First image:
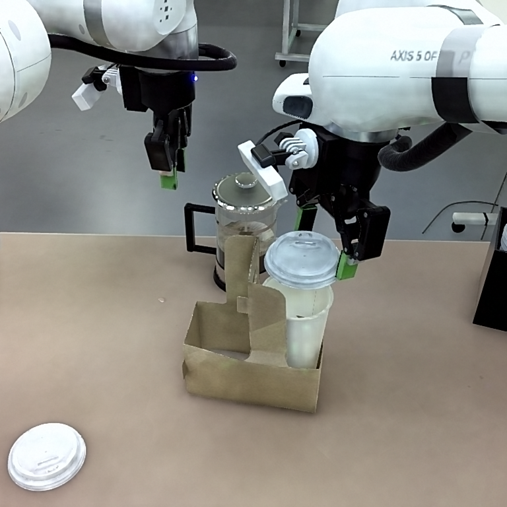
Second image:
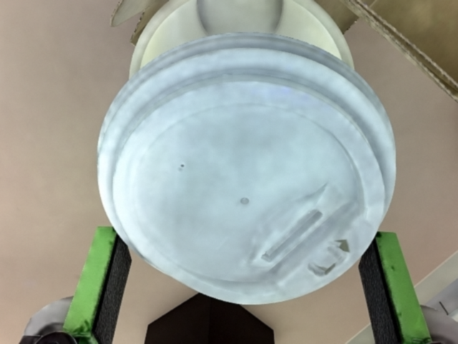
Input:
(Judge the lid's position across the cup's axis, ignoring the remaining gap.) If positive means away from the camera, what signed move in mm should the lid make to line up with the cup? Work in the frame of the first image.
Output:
-4.4 mm

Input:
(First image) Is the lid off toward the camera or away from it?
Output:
away

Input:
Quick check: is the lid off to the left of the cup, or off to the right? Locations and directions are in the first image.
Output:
It's off to the right.

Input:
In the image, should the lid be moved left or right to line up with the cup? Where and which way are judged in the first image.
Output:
Left

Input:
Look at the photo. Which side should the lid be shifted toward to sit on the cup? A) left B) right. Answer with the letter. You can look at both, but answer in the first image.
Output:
A
